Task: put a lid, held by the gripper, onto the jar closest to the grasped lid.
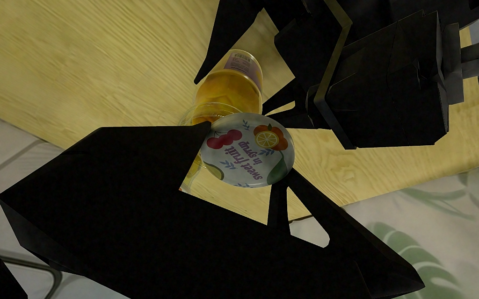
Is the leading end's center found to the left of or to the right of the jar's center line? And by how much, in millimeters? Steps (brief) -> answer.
Leading end at (247, 152), jar at (215, 147)
Gap along the axis ≈ 1.6 mm
Pushed straight on, it lands at (247, 150)
Its miss has a component of 32.1 px right
Scale that way ≈ 1.5 px/mm
Offset = 32.1 / 1.5 = 21.4 mm
Answer: right, 21.4 mm
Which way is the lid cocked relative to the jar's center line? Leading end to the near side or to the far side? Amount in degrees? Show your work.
Leading end at (247, 152)
10 mm back along its center line: (245, 163)
If it were straight, that would be at (246, 163)
The difference has a component of 0.2 px to the near side
At about 1.1 px/mm, that's 0.2 / 1.1 = 0.2 mm
Its back end leans asin(0.2 / 10) = 1° that way, so its leading end points to the far side
Answer: far side, 1 degree
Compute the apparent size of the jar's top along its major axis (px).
82 px
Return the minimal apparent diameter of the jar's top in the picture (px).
57 px
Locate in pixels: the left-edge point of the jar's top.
(174, 139)
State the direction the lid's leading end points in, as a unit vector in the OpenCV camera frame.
[0.11, -0.67, 0.73]
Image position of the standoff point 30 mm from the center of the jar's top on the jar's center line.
(203, 184)
